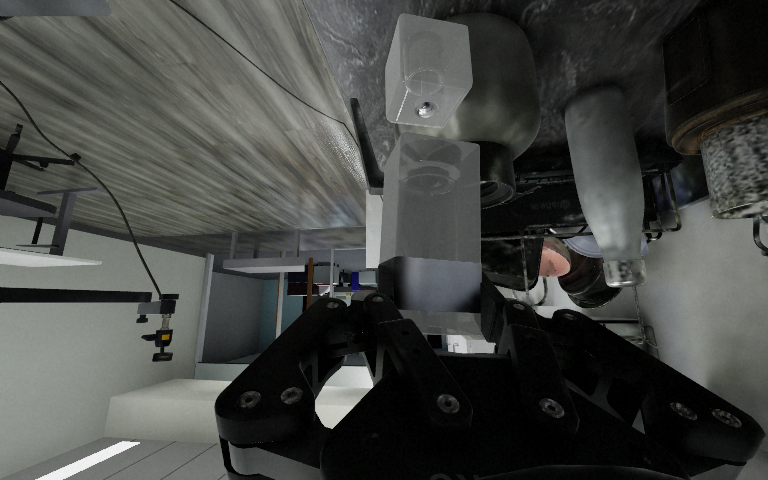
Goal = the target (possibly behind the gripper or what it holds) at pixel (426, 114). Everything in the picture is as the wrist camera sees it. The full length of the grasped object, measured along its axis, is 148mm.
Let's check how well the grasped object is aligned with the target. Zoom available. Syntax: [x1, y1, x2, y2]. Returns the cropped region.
[370, 40, 560, 230]
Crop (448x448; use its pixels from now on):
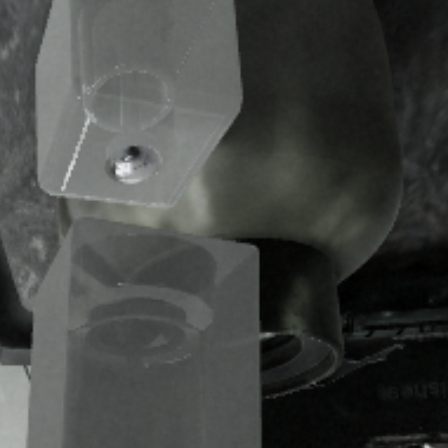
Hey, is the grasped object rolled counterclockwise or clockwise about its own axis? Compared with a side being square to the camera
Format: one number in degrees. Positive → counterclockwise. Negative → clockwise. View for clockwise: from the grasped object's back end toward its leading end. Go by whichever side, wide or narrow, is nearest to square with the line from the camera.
-20
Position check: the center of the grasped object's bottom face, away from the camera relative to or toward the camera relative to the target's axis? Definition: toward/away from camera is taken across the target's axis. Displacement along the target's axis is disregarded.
Toward
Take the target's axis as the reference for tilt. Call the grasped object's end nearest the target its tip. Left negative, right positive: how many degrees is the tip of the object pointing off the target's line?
4°
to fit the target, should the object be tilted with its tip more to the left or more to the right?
left
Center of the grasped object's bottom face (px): (137, 273)
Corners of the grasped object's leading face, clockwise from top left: (75, 212), (264, 244), (182, 319), (32, 298)
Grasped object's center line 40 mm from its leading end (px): (133, 419)
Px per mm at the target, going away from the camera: 2.2
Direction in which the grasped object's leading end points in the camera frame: [0.05, -0.98, 0.19]
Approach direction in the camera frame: [-0.01, -0.98, 0.22]
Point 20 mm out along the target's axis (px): (136, 237)
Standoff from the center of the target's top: 33.9 mm
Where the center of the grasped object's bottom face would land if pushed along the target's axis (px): (131, 162)
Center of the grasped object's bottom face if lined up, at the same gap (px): (139, 283)
